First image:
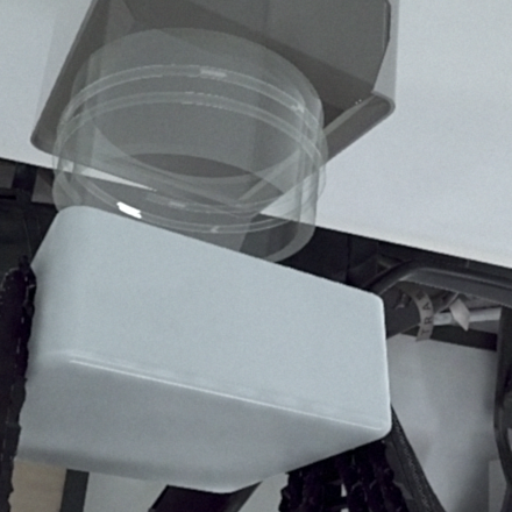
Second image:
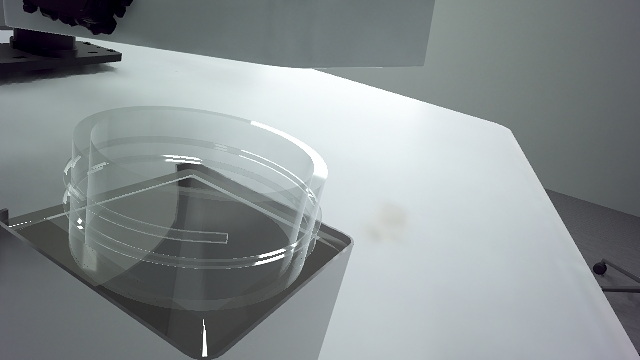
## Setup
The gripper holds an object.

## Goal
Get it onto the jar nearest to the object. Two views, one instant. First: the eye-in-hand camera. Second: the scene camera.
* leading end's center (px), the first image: (170, 324)
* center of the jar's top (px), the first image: (183, 218)
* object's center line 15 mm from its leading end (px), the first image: (165, 396)
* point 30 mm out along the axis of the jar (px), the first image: (163, 362)
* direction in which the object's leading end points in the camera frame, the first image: [0.05, -0.91, 0.41]
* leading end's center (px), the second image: (242, 48)
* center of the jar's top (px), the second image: (210, 144)
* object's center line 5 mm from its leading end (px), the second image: (244, 22)
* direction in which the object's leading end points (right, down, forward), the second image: [-0.11, 0.95, 0.30]
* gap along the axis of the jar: 2.13 cm
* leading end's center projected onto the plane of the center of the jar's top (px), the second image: (225, 148)
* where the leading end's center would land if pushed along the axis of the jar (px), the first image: (183, 225)

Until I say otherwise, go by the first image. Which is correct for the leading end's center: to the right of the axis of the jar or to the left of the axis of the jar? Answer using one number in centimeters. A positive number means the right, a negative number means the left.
0.03

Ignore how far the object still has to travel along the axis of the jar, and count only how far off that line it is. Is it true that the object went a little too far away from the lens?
Yes

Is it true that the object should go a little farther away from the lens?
No

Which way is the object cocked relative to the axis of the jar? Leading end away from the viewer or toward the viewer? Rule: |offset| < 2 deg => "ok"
away

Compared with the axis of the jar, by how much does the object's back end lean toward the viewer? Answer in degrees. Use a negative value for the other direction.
8

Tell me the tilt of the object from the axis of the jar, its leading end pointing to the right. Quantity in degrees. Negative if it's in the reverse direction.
-3

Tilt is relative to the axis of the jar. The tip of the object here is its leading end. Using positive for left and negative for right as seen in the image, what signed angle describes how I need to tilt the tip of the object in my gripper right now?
-3°

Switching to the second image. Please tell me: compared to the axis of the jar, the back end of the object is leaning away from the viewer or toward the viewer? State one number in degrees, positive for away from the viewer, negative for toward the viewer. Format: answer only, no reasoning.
6

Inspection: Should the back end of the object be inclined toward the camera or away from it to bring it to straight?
The back end should be inclined 6° toward the camera.
